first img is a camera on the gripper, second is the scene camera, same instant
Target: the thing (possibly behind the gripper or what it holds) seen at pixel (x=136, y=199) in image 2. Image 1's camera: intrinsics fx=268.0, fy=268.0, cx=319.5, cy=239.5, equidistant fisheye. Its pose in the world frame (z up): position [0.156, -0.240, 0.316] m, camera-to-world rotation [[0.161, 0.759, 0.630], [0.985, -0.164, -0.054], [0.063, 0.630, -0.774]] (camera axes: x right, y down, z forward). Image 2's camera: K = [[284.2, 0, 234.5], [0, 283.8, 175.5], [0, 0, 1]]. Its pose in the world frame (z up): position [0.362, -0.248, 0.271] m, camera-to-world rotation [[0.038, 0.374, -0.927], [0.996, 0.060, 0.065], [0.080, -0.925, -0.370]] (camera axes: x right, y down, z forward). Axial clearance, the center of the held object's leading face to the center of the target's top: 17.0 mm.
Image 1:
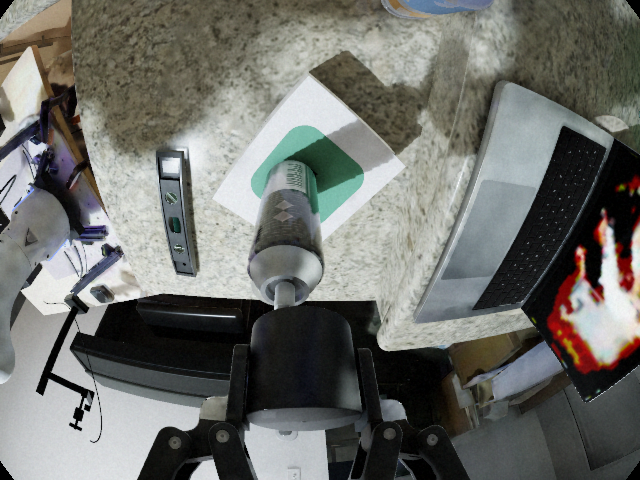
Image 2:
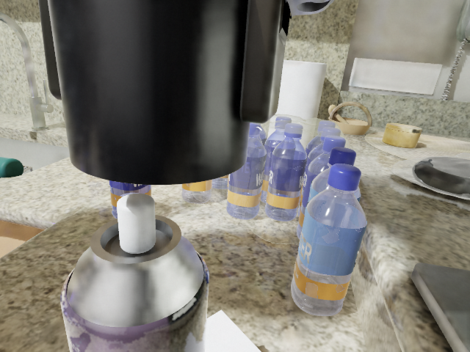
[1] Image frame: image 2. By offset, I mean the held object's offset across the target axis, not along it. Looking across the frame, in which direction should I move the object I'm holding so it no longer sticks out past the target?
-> To the left.
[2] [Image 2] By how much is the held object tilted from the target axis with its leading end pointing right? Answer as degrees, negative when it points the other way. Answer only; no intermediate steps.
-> 0
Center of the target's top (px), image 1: [284, 310]
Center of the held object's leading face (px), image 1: [301, 334]
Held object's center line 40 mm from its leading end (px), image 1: [303, 407]
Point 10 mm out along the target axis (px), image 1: [284, 325]
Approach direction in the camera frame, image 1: [-0.06, -0.63, 0.77]
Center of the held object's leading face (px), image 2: [164, 152]
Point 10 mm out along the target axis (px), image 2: [134, 171]
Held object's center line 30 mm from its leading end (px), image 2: [163, 47]
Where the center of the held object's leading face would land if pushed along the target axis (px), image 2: [165, 201]
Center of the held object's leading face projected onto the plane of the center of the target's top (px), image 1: [300, 308]
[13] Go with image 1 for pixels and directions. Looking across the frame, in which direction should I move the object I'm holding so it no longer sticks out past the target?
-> To the left.
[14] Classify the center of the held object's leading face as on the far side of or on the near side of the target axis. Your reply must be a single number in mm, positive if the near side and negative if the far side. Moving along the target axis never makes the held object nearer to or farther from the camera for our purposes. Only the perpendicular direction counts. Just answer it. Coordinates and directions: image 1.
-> 2.3
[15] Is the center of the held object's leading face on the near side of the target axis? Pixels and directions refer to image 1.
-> Yes
